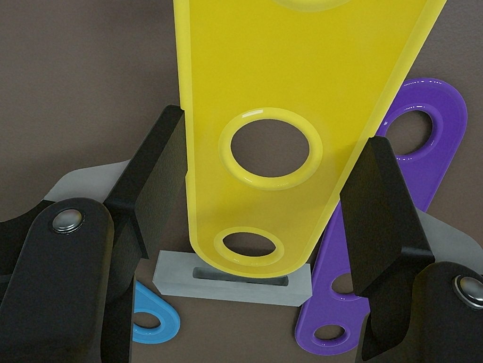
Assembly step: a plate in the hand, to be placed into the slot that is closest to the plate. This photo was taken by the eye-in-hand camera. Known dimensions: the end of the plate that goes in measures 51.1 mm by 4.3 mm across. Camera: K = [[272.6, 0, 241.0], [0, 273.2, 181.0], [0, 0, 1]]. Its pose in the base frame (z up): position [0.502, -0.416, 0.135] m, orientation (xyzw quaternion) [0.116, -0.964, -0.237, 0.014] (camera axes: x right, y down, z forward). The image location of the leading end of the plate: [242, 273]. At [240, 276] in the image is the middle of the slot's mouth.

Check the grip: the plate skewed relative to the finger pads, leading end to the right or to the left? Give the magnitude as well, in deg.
0°

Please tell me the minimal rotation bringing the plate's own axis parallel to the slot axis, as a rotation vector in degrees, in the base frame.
[-10, -1, 1]

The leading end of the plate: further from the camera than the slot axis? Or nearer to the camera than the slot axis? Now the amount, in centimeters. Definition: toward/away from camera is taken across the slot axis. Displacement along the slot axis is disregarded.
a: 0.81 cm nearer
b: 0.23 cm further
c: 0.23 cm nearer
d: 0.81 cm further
c

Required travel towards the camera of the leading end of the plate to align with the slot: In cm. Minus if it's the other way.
-0.23

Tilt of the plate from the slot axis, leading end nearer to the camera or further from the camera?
nearer

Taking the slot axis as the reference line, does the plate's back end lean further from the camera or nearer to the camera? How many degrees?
10° further

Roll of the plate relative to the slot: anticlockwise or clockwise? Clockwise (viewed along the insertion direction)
clockwise

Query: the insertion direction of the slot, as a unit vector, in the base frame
[-0.12, 0.88, -0.46]

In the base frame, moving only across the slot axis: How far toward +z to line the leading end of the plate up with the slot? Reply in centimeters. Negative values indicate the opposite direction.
-0.21

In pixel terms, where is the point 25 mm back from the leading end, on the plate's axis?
[248, 246]

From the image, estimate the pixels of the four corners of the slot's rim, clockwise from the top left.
[193, 266], [288, 275], [288, 286], [191, 278]

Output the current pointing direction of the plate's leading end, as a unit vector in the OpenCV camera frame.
[-0.10, 0.70, 0.71]

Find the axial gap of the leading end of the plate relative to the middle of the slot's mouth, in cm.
1.42

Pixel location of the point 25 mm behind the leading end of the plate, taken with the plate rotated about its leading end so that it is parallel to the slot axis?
[247, 255]

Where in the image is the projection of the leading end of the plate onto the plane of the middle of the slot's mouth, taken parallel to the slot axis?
[240, 281]

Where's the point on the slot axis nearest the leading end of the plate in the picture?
[242, 268]
